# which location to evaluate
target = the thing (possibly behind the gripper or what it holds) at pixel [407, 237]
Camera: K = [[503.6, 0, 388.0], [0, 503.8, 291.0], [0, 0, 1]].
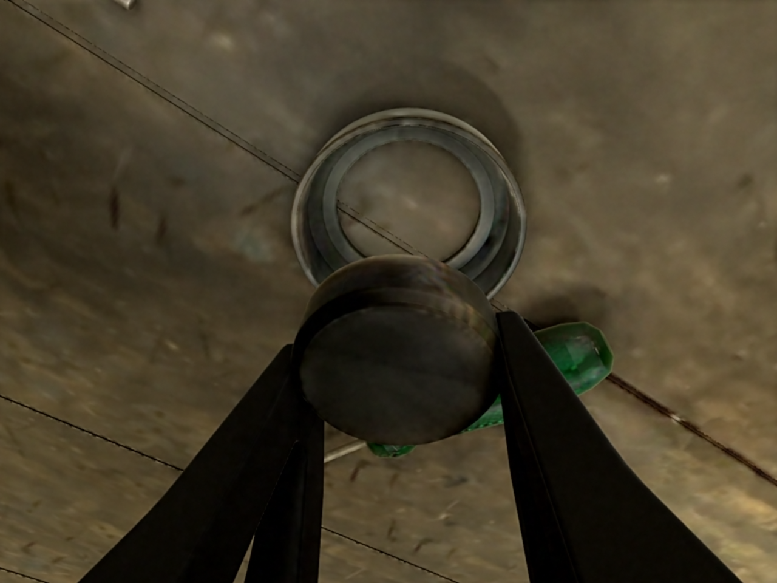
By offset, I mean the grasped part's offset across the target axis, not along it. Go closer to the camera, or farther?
Farther.
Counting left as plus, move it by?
-1.0 mm
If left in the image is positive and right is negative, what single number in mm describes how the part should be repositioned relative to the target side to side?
-1.0 mm
